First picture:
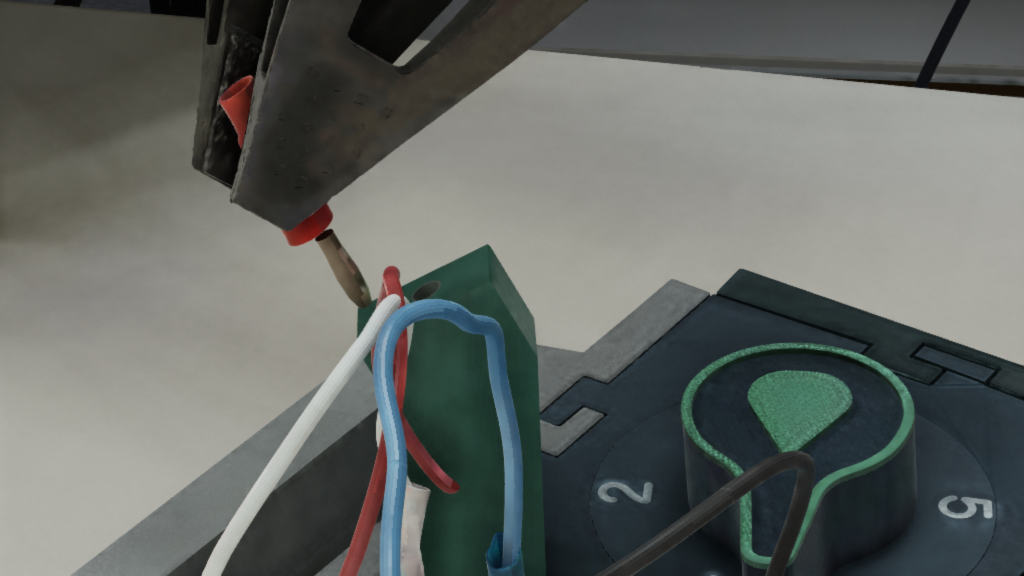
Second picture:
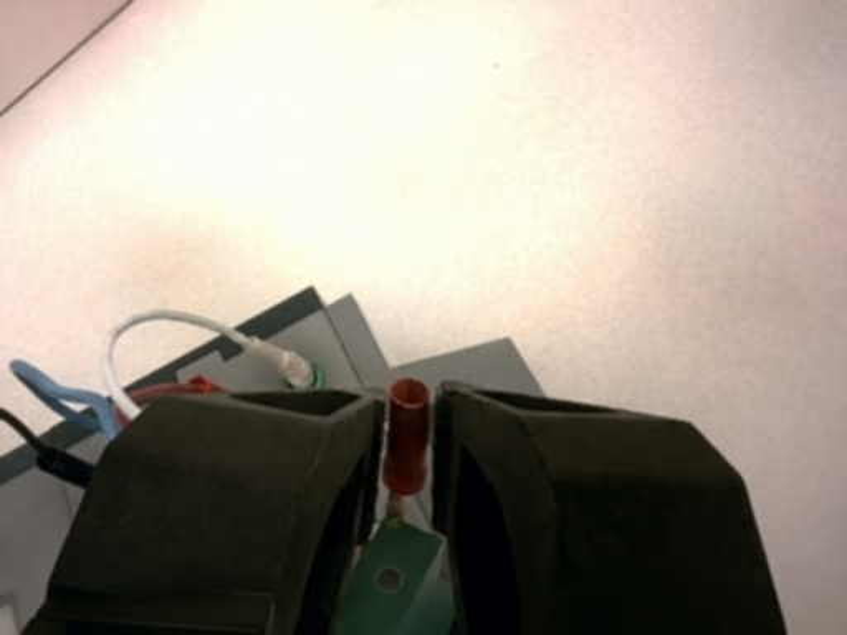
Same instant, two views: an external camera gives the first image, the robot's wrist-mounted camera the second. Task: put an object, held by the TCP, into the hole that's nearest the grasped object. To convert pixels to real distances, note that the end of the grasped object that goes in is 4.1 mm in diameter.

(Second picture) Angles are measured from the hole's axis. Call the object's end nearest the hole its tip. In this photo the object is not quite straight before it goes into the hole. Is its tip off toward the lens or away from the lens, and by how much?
Away from the lens, 3°

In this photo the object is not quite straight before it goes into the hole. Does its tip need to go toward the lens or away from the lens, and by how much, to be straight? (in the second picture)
Toward the lens, 3°

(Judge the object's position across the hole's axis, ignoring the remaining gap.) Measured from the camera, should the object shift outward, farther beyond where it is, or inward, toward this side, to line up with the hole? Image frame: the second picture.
Inward

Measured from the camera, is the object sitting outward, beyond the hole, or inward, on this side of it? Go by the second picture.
Outward
